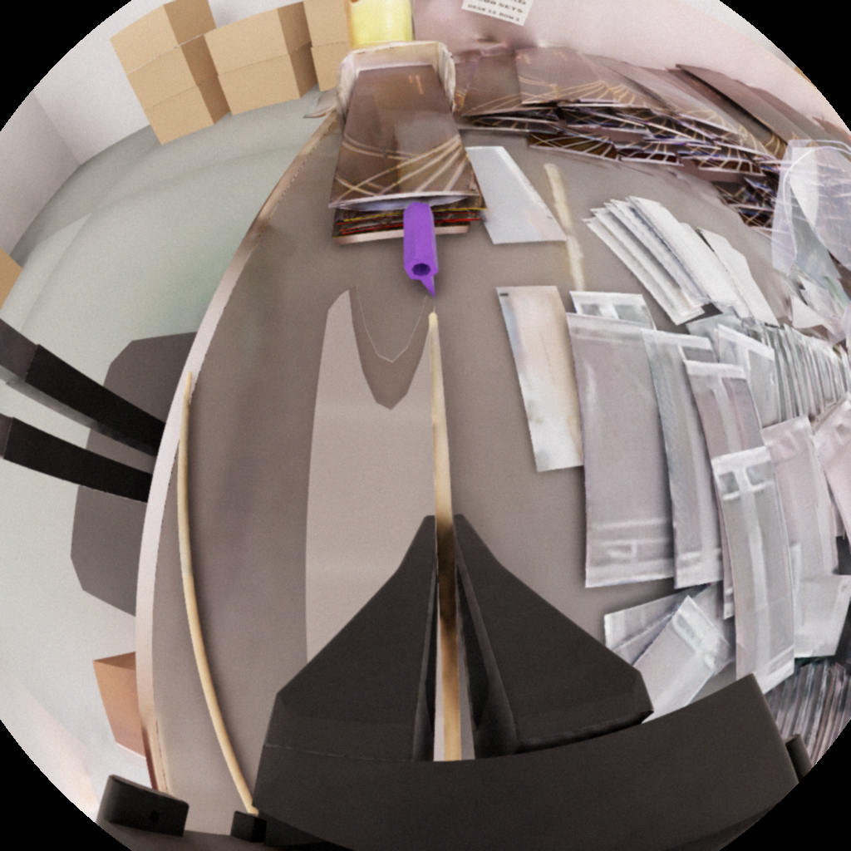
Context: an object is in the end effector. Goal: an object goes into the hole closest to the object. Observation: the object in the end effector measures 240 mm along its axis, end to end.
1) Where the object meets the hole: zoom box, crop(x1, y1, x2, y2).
crop(360, 260, 490, 390)
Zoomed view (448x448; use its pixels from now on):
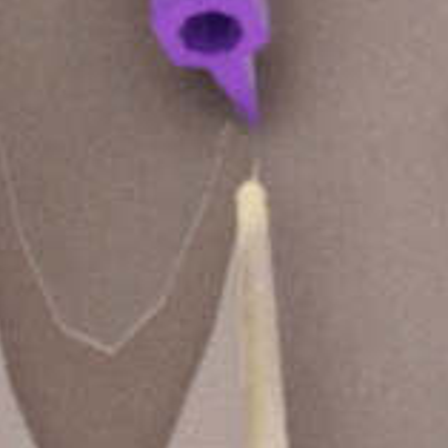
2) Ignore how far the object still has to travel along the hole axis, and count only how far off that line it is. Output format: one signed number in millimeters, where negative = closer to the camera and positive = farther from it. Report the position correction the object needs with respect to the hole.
-2
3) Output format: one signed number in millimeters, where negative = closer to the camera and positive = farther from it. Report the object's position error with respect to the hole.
2
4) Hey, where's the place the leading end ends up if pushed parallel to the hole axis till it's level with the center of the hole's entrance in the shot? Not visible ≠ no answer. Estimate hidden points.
x=241, y=40
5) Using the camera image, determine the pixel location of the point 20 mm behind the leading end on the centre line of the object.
x=258, y=319
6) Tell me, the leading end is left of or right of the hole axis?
Right
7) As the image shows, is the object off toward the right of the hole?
Yes
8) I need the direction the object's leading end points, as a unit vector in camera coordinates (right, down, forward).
[-0.03, -0.91, 0.41]
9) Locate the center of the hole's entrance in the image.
x=211, y=33
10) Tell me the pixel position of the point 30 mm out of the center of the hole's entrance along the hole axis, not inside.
x=219, y=215
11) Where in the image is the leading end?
x=250, y=186
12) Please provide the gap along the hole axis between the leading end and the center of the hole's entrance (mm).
25
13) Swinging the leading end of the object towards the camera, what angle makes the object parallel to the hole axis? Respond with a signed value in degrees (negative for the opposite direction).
5
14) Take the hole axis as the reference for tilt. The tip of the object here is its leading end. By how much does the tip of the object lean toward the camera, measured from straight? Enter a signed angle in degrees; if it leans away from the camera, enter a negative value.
-5°
